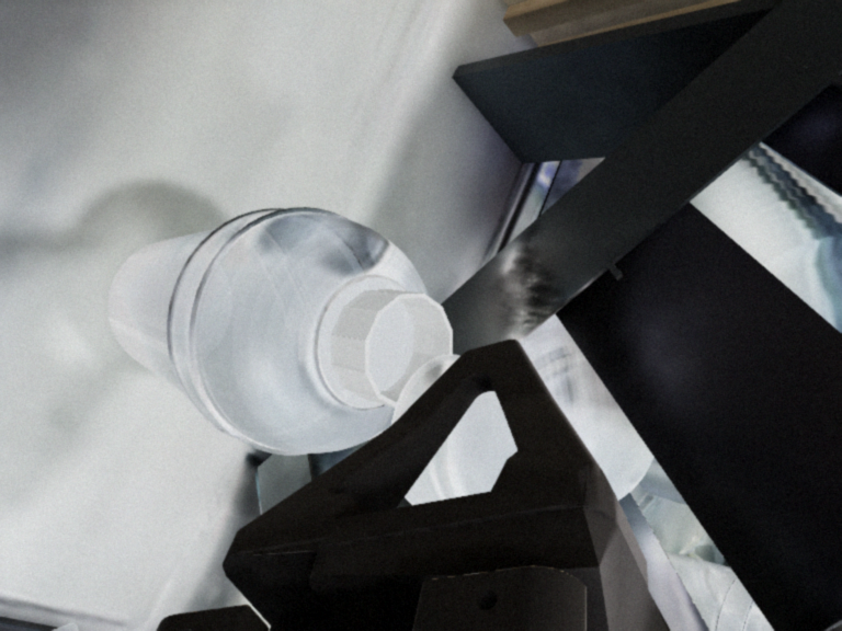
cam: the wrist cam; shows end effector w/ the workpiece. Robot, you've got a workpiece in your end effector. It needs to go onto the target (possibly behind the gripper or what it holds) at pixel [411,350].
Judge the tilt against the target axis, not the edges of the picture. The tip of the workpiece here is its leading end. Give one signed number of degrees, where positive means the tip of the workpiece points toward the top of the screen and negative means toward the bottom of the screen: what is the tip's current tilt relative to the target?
-5
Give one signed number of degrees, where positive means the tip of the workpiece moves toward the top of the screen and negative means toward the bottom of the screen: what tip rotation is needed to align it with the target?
5
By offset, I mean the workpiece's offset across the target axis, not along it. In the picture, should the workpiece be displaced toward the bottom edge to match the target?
No
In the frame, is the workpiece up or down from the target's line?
It's down from the line in the frame.
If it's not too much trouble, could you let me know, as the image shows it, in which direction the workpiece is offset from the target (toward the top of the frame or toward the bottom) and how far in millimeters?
Toward the bottom of the frame, 20.3 mm
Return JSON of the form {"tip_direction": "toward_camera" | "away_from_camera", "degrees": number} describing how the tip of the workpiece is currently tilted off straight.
{"tip_direction": "toward_camera", "degrees": 3}
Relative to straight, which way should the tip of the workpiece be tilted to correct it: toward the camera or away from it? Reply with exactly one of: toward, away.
away
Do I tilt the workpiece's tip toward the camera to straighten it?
No.
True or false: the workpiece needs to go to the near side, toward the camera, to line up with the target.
False
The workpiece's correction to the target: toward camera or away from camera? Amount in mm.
Away from camera, 6.8 mm.
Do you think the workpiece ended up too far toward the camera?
Yes
